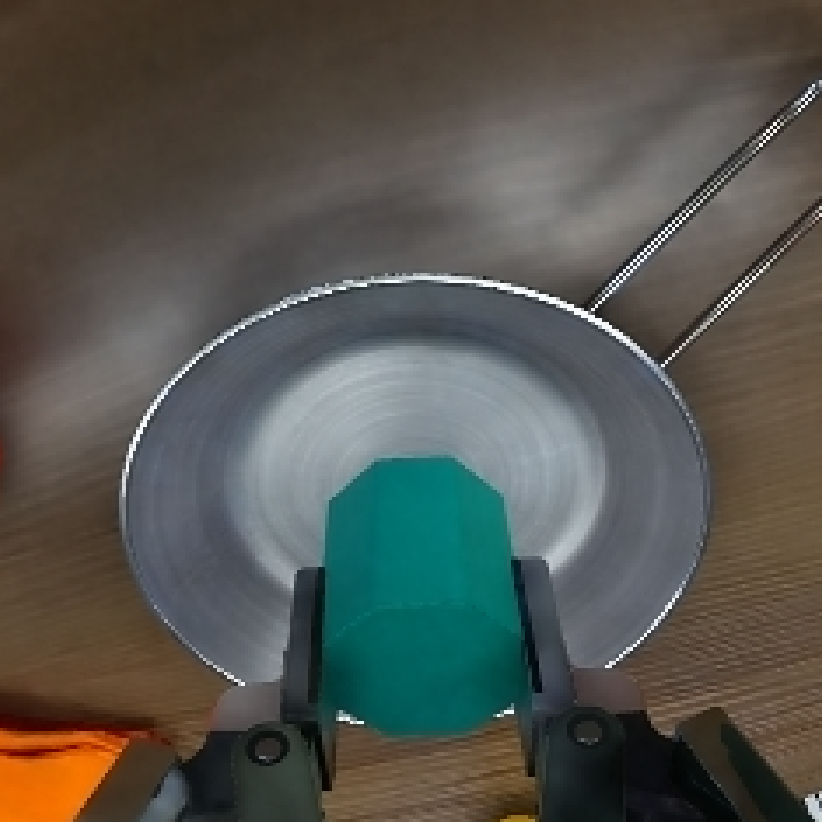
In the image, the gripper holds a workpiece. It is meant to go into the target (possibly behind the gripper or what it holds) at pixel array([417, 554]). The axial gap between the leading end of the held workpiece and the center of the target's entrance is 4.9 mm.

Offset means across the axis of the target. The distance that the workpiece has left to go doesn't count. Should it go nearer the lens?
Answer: No
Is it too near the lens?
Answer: Yes
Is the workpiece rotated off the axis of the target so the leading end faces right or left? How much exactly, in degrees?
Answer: Right, 0.2°
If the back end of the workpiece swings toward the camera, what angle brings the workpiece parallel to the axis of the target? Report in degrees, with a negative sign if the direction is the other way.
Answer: -0.2
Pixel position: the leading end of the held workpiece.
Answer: (417, 528)
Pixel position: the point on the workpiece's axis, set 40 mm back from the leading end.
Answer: (424, 675)
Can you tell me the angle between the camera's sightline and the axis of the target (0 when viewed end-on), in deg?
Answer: 43.1°
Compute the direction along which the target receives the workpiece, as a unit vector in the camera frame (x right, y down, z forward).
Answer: [-0.05, -0.67, 0.74]
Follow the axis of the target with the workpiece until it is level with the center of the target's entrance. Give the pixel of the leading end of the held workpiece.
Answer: (416, 513)
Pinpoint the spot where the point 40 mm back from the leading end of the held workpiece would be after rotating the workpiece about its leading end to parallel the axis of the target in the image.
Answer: (424, 676)
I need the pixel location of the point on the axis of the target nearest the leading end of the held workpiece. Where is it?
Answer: (418, 569)
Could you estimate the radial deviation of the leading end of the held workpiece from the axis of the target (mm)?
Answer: 12.2 mm
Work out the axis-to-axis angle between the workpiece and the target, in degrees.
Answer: 0.3°
